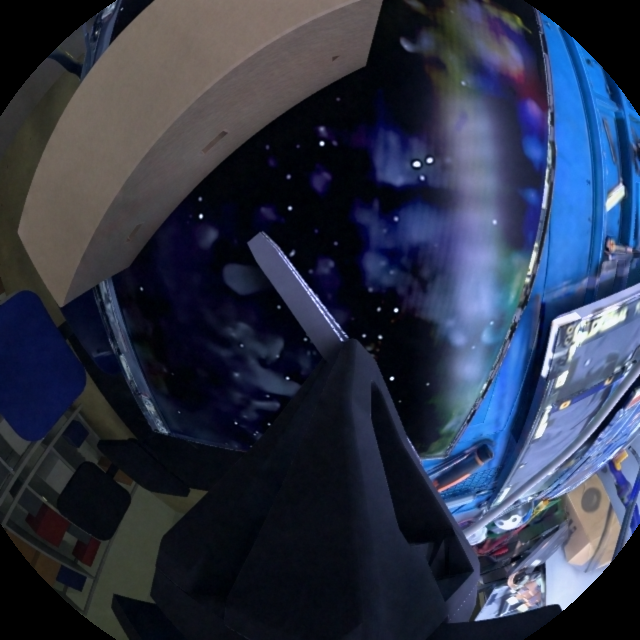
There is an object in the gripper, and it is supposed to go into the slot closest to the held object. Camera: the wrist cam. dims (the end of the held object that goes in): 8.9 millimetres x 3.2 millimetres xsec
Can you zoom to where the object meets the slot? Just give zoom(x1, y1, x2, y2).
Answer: zoom(30, 90, 330, 390)
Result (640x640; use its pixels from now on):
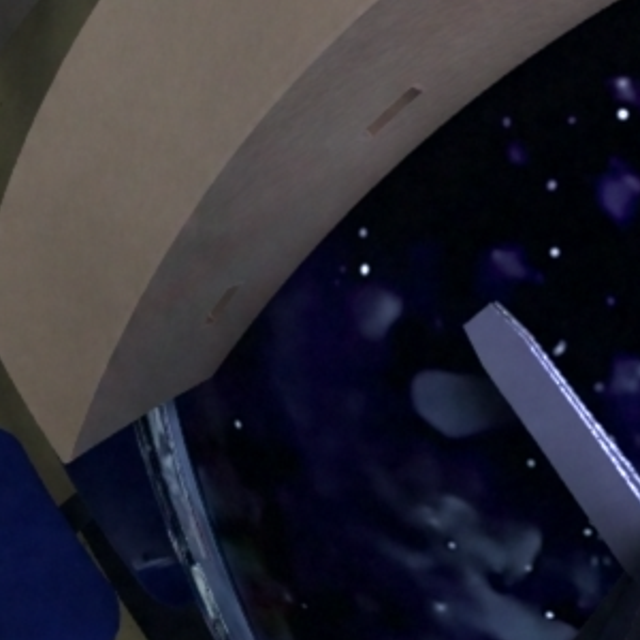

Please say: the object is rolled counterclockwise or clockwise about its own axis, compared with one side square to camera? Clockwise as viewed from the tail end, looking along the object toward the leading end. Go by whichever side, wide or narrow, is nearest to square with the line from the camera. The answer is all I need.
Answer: counterclockwise
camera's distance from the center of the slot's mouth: 8.1 cm
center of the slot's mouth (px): (390, 112)

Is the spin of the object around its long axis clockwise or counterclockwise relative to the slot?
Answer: counterclockwise

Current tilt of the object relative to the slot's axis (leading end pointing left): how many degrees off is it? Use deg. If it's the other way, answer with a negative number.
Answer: -1

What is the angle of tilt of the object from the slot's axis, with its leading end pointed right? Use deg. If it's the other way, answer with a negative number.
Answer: 1
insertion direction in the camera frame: [-0.57, -0.74, -0.36]
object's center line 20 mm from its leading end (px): (564, 429)
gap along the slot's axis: 30.0 mm
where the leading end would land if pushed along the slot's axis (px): (355, 153)

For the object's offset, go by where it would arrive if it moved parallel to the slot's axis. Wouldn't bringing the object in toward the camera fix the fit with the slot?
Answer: Yes

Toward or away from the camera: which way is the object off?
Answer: Away from the camera

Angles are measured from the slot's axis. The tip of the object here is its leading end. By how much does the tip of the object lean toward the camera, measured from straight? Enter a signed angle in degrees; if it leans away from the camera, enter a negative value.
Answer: -5°

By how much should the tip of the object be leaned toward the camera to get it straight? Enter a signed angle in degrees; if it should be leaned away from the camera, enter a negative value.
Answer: 5°
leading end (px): (479, 313)
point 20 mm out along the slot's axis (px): (476, 221)
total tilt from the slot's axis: 5°
